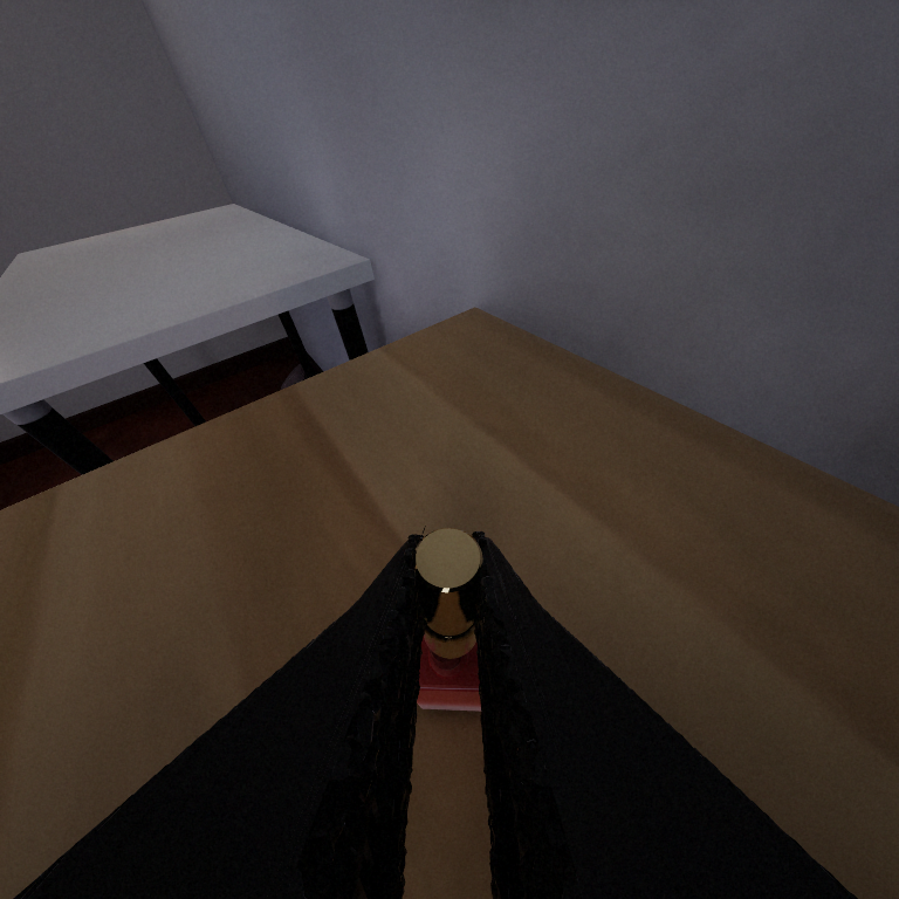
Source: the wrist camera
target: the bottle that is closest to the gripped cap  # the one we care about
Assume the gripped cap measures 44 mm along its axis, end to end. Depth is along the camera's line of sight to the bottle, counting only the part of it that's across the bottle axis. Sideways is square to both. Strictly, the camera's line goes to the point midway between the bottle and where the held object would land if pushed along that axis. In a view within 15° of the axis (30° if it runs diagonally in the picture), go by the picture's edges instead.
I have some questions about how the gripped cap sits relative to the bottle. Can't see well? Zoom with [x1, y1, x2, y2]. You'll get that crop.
[410, 560, 530, 680]
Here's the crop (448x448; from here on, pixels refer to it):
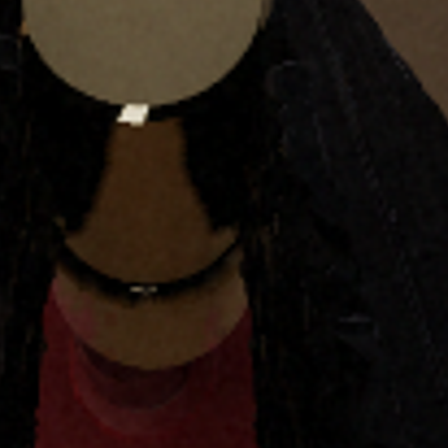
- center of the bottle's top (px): [130, 320]
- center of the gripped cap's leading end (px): [152, 249]
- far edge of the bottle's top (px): [112, 264]
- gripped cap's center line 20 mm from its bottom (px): [148, 151]
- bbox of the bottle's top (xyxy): [75, 260, 185, 382]
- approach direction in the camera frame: [0.11, 0.70, 0.71]
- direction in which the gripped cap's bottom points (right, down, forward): [0.02, 0.70, 0.71]
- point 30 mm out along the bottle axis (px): [84, 197]
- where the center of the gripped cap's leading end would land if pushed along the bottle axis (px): [174, 320]
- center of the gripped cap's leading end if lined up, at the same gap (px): [103, 250]
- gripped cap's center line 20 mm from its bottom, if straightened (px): [123, 151]

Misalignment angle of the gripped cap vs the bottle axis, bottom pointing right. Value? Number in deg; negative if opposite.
-5

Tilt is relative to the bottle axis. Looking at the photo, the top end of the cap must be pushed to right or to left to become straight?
left

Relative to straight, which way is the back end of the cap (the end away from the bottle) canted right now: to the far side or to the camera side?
Camera side

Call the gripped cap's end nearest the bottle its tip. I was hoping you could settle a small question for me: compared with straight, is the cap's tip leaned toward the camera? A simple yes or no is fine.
No

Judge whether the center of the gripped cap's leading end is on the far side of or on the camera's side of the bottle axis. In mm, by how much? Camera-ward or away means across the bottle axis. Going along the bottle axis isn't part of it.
1.5 mm to the camera's side
